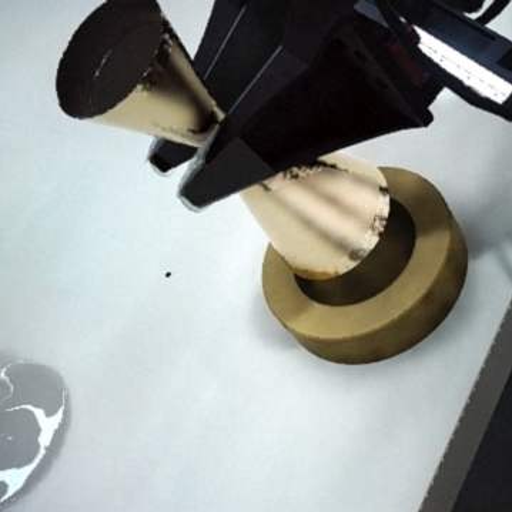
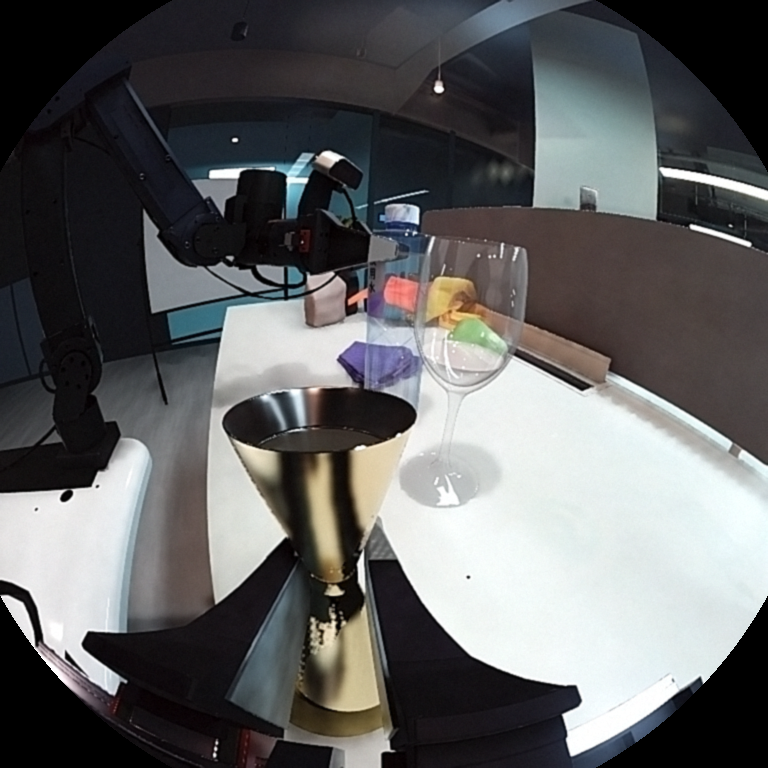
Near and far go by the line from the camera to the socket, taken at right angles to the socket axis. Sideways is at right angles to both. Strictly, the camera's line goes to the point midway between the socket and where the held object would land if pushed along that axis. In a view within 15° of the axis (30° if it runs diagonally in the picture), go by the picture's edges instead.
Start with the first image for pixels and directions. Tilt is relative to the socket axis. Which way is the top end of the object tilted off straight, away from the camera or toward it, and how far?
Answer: Toward the camera, 4 degrees
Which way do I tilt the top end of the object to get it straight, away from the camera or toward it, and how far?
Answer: Away from the camera, 4 degrees
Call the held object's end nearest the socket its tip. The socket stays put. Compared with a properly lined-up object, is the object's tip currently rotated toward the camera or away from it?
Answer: The tip is rotated 4° away from the camera.
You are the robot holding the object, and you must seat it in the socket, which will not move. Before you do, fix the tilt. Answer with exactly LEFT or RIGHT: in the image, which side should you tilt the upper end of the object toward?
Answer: RIGHT
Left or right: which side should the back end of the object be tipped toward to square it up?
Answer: Right
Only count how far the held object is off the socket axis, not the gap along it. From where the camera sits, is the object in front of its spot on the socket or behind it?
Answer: behind
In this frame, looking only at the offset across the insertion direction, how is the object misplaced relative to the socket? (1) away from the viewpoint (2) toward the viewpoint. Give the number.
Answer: 1
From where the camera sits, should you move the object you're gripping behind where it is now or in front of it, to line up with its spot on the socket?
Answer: In front
